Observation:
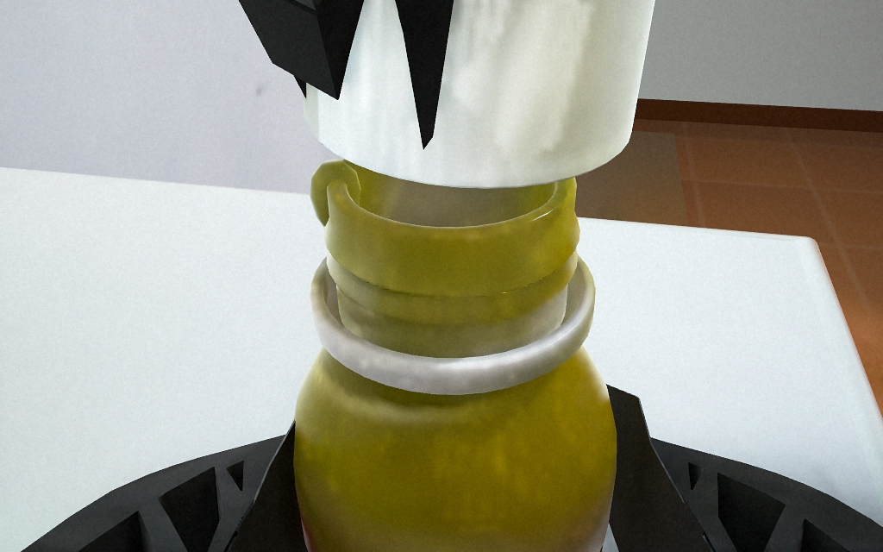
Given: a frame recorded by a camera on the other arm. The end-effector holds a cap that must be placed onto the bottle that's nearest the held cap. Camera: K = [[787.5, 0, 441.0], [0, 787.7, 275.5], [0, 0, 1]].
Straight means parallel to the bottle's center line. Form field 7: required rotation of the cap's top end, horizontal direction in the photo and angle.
Left, 3°
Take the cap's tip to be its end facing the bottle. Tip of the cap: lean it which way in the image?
Right
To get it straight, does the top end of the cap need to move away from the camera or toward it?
Away
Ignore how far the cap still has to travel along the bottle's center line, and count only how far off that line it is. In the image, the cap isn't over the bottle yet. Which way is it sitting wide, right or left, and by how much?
Right, 2.5 mm
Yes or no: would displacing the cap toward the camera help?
No
